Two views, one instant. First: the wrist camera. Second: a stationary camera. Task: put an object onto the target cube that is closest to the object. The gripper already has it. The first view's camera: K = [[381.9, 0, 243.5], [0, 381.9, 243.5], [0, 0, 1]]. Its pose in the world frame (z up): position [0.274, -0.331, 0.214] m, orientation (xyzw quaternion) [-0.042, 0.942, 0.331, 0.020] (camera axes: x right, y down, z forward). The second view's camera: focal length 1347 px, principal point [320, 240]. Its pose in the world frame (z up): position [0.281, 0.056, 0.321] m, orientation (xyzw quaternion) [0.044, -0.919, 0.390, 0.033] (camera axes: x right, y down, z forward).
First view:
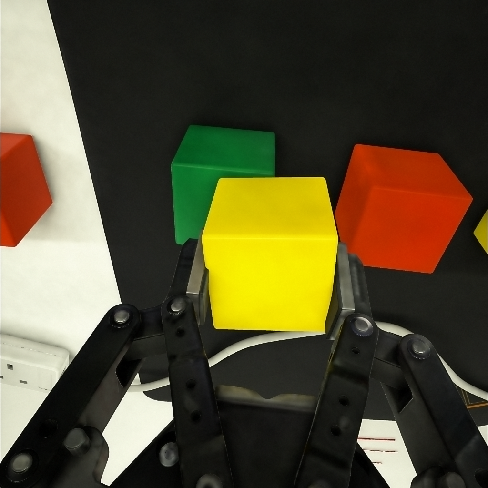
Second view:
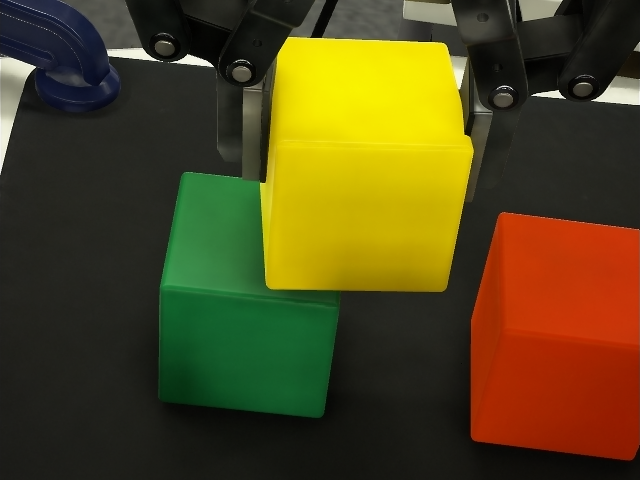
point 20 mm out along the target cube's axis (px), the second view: [261, 183]
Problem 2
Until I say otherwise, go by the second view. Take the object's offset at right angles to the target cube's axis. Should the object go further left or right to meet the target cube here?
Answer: left
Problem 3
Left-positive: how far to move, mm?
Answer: 25.9 mm
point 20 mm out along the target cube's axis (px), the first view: [216, 235]
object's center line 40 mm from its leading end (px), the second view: [363, 119]
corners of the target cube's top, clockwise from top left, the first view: [169, 163], [275, 172], [264, 253], [174, 245]
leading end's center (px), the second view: [349, 233]
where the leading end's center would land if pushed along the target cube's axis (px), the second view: [347, 244]
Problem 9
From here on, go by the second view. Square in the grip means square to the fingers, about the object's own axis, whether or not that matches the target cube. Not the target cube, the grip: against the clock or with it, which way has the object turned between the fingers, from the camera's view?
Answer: against
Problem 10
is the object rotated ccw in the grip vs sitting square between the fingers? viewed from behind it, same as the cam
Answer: yes
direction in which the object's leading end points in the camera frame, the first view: [0.08, -0.58, 0.81]
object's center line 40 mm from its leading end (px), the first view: [270, 273]
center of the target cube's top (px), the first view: [221, 212]
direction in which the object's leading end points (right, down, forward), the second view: [-0.08, 0.75, 0.66]
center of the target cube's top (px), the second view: [257, 235]
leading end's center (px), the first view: [271, 221]
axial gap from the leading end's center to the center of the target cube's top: 4.4 mm
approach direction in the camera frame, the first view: [0.07, -0.62, 0.78]
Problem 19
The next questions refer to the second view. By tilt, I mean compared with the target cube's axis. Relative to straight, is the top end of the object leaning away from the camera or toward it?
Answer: It leans 3.0 degrees away from the camera.
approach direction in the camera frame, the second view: [-0.09, 0.71, 0.69]
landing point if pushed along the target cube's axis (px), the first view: [271, 216]
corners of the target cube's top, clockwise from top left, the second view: [181, 168], [347, 186], [339, 307], [158, 288]
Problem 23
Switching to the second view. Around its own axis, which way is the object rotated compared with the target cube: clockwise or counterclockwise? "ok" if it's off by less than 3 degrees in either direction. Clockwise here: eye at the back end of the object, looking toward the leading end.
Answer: counterclockwise
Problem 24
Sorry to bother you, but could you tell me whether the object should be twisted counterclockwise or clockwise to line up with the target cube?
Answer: Clockwise
